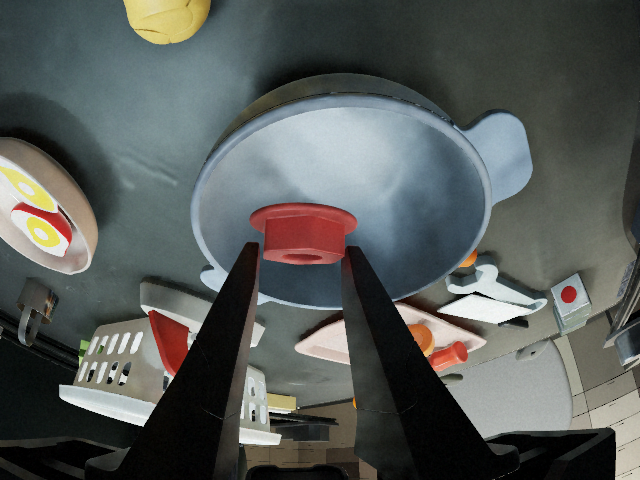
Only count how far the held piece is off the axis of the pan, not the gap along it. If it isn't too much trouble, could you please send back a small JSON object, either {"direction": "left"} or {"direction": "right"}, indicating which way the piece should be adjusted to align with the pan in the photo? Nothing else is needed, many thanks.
{"direction": "right"}
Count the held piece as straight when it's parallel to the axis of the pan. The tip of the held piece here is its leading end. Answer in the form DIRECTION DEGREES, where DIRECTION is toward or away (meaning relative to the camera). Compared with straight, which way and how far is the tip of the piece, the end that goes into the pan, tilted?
toward 26
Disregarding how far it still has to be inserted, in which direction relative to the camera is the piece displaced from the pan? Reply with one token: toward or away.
toward
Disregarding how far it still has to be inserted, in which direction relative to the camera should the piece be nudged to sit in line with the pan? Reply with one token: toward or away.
away
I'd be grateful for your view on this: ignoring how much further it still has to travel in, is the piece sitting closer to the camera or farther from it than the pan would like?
closer
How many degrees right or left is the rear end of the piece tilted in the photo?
3° left.
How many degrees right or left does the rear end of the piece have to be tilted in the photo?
3° right.
